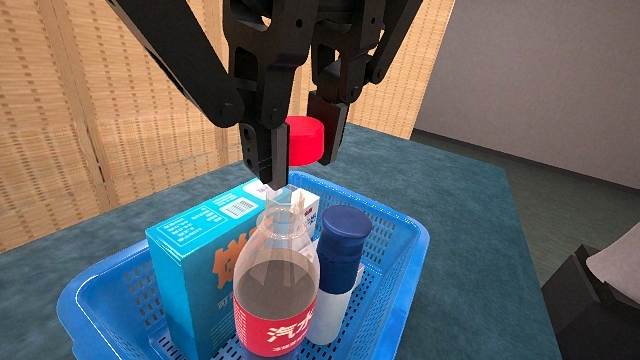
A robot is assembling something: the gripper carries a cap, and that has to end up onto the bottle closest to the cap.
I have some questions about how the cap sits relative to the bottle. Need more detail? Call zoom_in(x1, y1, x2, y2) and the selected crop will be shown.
zoom_in(200, 70, 350, 220)
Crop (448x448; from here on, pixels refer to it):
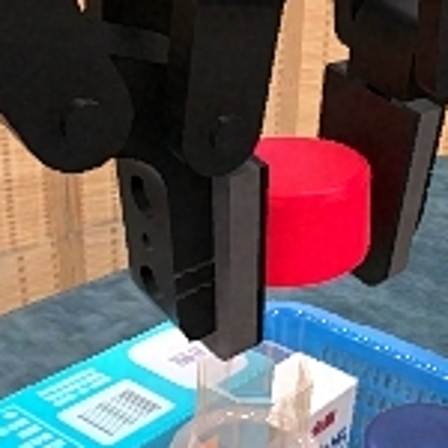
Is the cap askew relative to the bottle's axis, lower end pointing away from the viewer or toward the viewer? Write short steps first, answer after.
If it were straight, the cap would be seen about 67° from end-on
It's seen about 62° from end-on
Its back end leans 67 - 62 = 5° toward the viewer, so its lower end points away from the viewer
Final answer: Away
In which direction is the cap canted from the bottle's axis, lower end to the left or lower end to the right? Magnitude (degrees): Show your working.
Lower end at (288, 249)
10 mm back along its center line: (285, 198)
If it were straight, that would be at (293, 197)
The difference has a component of 7.9 px to the left
At about 5.75 px/mm, that's 7.9 / 5.75 = 1.4 mm
Its back end leans asin(1.4 / 10) = 8° that way, so its lower end points to the right
Final answer: Right, 8°
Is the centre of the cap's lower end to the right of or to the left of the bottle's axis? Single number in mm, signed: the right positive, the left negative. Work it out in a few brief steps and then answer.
Lower end at (288, 249), bottle at (255, 369)
Gap along the axis ≈ 27.2 mm
Pushed straight on, it lands at (274, 375)
Its miss has a component of 19.3 px to the right
Scale that way ≈ 5.02 px/mm
Offset = 19.3 / 5.02 = 3.8 mm
Final answer: 3.8
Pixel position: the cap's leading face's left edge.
(207, 250)
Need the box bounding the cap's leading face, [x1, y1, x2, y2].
[206, 215, 368, 291]
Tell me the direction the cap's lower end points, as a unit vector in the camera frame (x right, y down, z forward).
[-0.02, 0.83, 0.56]
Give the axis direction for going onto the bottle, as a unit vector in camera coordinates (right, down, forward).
[-0.15, 0.87, 0.47]
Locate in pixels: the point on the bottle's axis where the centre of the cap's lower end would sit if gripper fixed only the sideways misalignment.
(267, 244)
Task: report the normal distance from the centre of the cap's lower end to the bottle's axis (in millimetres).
4.1 mm
